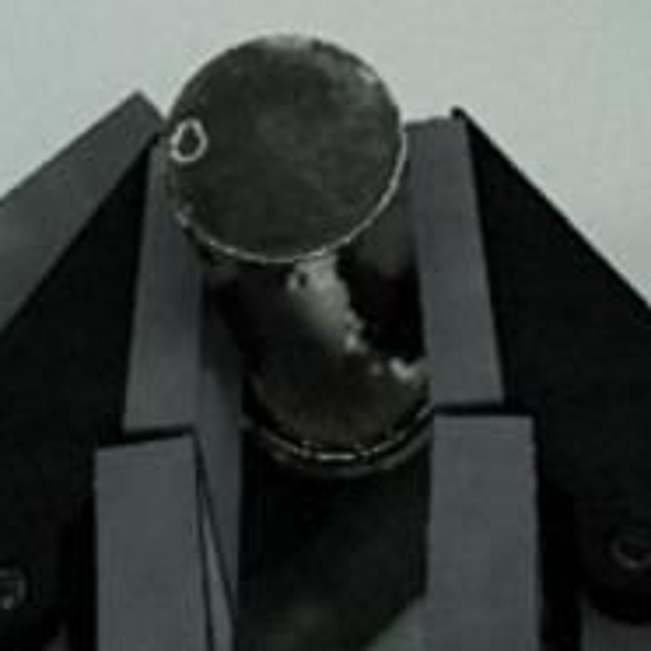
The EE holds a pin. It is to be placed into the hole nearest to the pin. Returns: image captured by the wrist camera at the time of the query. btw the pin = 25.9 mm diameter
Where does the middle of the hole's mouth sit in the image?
(225, 454)
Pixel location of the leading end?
(341, 363)
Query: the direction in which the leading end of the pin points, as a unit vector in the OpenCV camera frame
[0.11, 0.51, 0.85]
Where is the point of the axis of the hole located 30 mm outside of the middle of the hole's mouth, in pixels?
(183, 363)
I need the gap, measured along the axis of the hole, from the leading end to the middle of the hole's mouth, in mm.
5.1 mm
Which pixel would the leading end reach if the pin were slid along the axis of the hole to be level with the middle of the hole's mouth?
(344, 378)
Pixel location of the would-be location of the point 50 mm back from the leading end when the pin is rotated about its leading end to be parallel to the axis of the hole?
(293, 169)
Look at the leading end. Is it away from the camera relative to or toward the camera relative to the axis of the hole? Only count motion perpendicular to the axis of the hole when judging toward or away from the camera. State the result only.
away
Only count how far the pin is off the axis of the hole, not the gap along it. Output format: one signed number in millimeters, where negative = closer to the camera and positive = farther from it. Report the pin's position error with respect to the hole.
3.4
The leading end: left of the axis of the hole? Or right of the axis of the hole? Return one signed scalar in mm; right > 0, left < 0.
15.5
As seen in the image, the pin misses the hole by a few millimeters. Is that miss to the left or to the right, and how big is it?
To the right, 15.5 mm
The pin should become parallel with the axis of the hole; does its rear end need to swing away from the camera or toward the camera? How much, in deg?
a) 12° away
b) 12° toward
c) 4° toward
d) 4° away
d
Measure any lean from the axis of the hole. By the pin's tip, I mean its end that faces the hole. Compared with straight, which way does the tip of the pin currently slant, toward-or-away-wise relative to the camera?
Away from the camera
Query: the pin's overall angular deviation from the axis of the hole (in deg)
4°
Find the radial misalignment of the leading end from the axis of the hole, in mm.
15.9 mm
